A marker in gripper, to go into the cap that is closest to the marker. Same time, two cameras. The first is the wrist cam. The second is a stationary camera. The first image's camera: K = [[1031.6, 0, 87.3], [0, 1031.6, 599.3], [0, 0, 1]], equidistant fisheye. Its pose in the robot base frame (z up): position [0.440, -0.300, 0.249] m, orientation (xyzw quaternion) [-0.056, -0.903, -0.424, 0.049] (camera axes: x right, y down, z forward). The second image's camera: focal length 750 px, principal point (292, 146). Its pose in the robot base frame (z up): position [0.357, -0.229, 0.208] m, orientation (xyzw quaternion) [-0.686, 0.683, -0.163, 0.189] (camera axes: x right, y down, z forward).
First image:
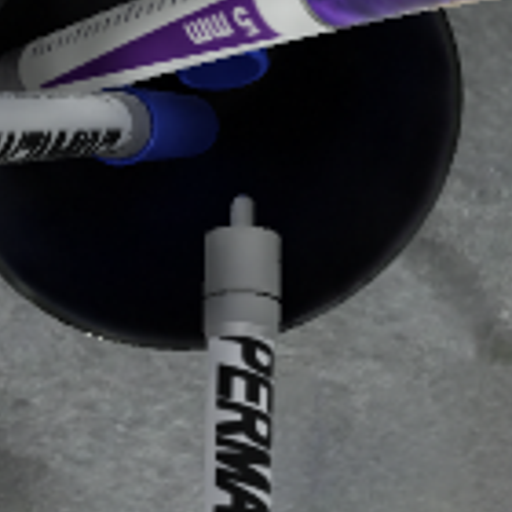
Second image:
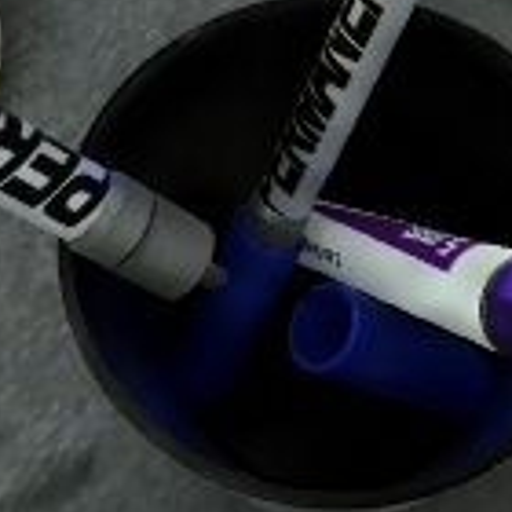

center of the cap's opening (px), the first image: (222, 70)
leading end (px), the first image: (242, 196)
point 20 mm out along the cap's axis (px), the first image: (237, 167)
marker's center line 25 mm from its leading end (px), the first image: (241, 333)
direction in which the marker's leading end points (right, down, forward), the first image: [0.04, -1.00, -0.03]
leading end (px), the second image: (222, 281)
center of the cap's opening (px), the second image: (321, 325)
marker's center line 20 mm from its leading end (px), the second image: (123, 225)
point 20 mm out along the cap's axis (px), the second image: (242, 294)
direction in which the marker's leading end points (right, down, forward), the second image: [0.68, 0.51, 0.53]
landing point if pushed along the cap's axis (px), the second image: (328, 324)
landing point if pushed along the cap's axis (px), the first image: (224, 66)
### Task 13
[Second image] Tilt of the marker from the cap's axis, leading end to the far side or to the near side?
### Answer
near side
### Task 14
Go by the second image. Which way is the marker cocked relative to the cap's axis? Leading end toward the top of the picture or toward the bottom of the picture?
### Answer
down
